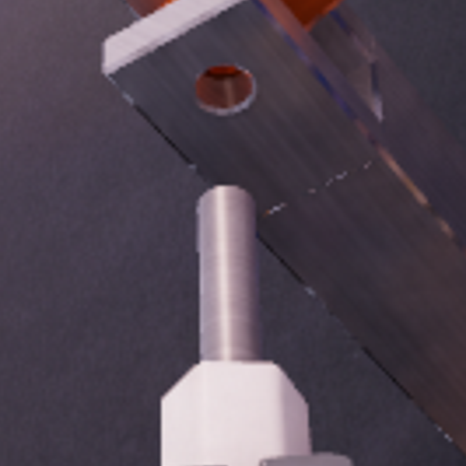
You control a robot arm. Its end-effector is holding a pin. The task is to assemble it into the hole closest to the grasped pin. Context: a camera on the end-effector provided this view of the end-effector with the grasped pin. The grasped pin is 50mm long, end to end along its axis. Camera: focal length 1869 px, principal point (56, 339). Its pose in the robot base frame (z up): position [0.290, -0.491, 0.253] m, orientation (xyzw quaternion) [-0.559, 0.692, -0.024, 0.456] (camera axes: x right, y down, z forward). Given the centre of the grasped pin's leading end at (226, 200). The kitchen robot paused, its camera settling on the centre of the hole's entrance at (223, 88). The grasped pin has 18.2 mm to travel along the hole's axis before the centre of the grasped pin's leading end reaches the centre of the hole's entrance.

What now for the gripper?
It's lined up and straight, so push it straight in.
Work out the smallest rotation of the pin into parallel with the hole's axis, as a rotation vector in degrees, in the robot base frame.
[0, 0, -1]
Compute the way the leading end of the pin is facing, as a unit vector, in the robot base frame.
[1.00, 0.01, -0.01]
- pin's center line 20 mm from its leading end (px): (231, 338)
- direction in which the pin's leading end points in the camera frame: [0.04, -0.74, 0.67]
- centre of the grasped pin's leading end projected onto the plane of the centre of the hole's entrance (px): (222, 87)
